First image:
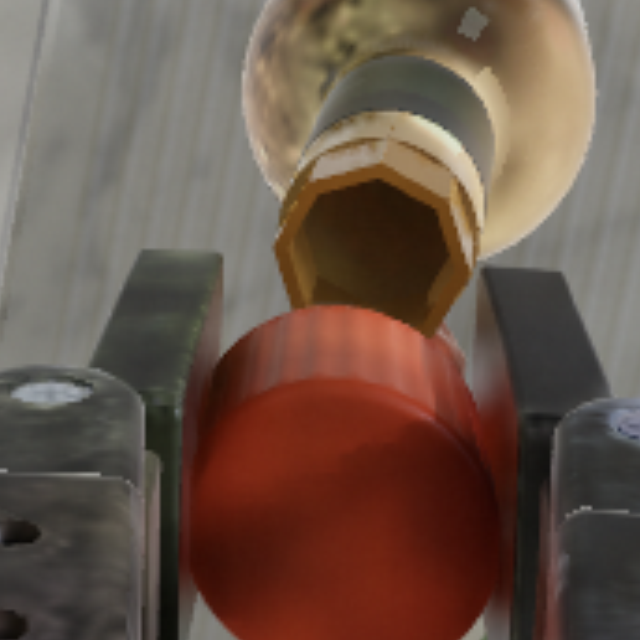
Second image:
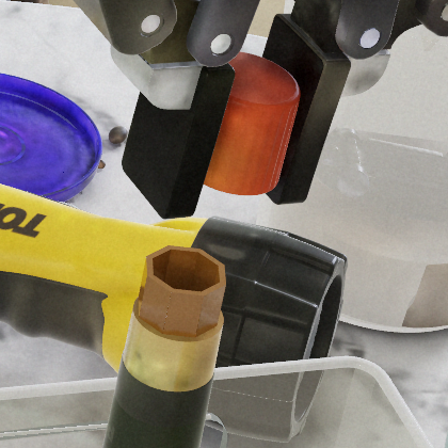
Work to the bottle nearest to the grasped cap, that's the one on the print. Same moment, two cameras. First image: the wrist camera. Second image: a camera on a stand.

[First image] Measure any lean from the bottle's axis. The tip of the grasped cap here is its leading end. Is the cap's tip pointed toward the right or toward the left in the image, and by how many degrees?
Toward the left, 6°
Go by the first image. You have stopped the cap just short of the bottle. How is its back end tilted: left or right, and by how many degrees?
Right, 6°
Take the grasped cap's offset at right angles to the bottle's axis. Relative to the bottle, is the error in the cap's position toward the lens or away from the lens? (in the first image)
Away from the lens
